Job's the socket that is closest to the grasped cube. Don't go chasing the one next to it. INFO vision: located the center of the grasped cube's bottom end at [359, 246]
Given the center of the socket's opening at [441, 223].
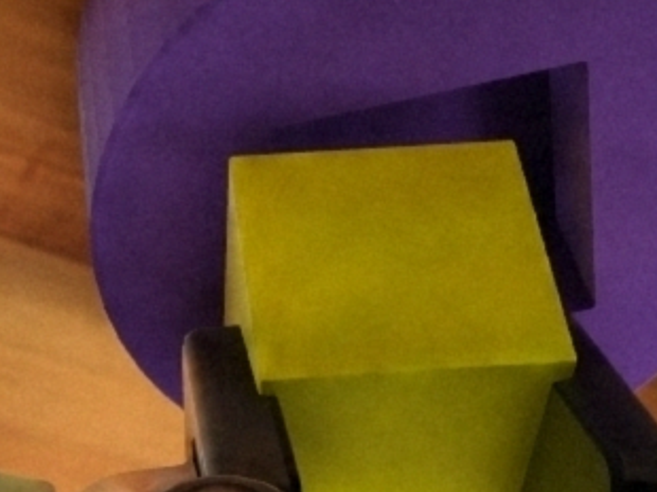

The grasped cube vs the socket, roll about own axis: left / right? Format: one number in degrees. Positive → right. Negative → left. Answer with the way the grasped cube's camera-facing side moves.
+10

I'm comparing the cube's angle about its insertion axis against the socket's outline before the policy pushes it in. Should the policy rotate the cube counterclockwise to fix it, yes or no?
Yes.

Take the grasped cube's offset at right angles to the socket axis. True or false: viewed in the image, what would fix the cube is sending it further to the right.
True

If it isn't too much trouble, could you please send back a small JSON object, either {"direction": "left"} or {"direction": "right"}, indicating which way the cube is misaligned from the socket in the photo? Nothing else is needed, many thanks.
{"direction": "left"}

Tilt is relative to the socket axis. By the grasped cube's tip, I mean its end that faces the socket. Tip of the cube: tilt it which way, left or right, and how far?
4° to the left

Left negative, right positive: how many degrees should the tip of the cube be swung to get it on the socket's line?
-4°

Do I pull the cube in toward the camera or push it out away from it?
Push it out away from the camera, 3.2 mm.

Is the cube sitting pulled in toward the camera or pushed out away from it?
Pulled in toward the camera, 3.2 mm.

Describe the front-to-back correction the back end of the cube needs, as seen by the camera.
Leaning toward the camera

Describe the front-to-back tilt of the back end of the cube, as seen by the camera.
Leaning away from the camera
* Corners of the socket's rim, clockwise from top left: [269, 128], [587, 60], [595, 308], [313, 366]
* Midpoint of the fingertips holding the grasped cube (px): [377, 395]
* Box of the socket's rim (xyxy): [269, 60, 595, 366]
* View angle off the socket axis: 39°
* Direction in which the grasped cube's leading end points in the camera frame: [-0.07, -0.78, 0.62]
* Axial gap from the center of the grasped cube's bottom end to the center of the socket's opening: 3.4 mm
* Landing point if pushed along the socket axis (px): [354, 227]
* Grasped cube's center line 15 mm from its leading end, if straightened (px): [385, 336]
